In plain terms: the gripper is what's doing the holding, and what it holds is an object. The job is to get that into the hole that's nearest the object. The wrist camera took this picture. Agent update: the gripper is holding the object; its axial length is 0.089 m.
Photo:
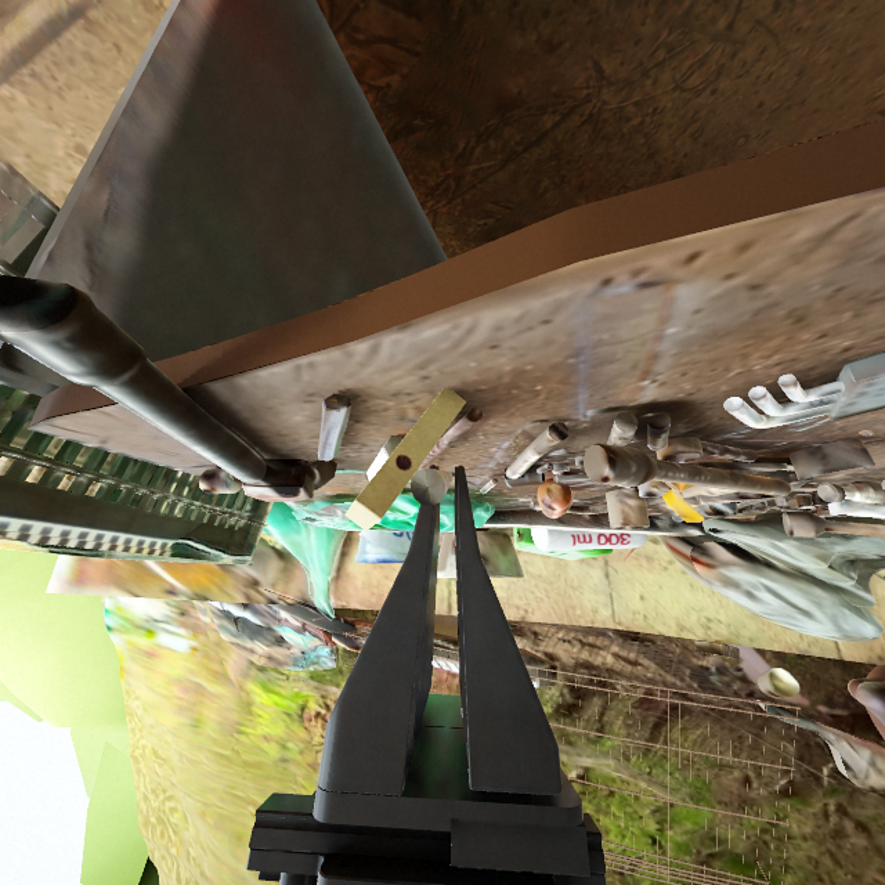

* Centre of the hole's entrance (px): x=403, y=462
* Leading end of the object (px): x=446, y=477
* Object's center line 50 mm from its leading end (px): x=440, y=480
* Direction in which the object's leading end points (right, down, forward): [0.04, 0.09, 1.00]
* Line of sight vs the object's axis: 2°
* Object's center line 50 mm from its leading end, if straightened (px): x=509, y=434
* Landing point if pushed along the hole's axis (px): x=436, y=483

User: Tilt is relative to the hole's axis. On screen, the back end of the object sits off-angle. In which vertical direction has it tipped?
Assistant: Down

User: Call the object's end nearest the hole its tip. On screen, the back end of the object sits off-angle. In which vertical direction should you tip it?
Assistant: Up

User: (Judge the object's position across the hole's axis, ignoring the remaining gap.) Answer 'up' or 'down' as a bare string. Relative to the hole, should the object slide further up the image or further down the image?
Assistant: up

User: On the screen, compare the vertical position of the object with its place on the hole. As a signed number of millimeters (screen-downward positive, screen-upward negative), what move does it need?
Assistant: -8.2 mm

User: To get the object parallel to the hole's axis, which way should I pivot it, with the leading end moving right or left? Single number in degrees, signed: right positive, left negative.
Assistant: -22

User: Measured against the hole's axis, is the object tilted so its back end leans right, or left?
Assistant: Left
